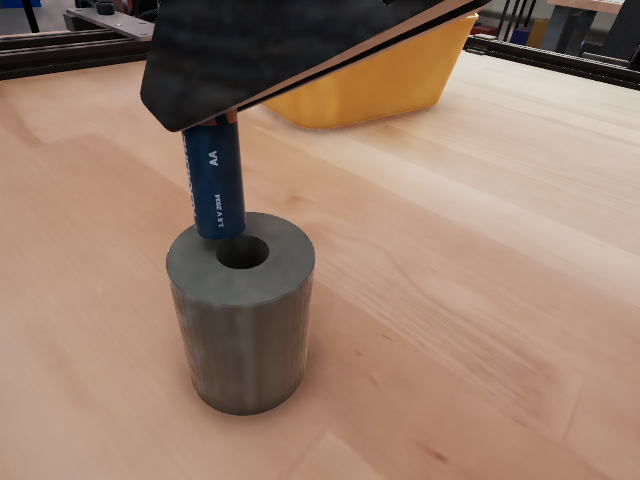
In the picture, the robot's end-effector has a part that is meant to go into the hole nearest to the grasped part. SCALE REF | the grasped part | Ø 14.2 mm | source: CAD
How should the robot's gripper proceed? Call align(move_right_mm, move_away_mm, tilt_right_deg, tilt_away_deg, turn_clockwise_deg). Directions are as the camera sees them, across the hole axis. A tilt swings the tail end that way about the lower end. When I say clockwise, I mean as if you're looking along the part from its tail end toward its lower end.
align(5.3, -6.2, 1, -12, 0)
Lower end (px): (221, 229)
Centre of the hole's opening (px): (242, 251)
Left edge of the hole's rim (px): (215, 253)
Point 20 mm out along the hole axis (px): (239, 190)
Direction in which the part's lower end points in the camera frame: [0.00, 0.90, 0.44]
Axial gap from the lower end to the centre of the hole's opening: 3.5 mm
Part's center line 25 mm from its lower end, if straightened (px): (214, 149)
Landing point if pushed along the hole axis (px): (222, 239)
